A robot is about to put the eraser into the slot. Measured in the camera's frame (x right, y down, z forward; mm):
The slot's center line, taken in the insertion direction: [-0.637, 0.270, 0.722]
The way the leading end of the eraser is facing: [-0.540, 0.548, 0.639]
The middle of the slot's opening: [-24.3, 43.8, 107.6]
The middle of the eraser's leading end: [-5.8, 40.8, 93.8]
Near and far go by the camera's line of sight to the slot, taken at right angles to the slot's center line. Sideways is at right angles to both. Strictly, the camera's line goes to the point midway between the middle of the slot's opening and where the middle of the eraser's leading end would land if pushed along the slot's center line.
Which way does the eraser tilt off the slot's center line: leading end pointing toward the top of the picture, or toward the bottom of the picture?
down
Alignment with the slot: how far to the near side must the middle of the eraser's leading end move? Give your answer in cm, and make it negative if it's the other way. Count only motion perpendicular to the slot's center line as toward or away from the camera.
0.56
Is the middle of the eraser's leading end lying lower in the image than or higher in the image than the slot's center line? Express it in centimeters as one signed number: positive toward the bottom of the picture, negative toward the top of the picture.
0.16
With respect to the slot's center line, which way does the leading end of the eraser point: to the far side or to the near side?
far side
